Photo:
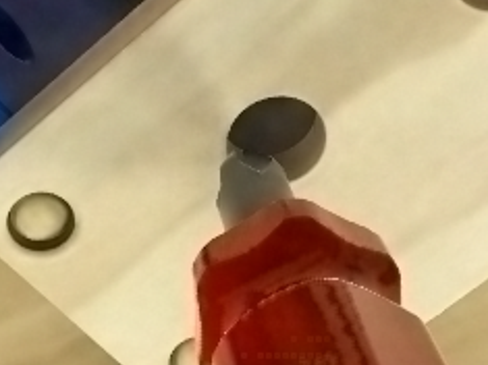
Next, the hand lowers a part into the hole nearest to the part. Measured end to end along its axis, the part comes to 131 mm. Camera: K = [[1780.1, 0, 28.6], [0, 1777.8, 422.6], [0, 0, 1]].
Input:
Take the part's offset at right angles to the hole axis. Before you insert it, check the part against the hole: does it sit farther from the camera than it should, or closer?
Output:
Closer
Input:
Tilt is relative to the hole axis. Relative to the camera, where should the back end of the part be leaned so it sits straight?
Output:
Away from the camera
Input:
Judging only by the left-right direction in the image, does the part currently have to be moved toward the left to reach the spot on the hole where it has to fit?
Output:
No
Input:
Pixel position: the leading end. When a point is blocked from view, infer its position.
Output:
(240, 161)
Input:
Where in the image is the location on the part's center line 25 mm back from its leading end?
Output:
(261, 219)
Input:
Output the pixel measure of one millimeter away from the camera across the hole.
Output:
5.9
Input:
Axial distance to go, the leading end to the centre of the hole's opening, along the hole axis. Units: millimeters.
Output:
6.3 mm
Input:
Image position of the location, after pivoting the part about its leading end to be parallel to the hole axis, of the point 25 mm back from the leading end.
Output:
(262, 252)
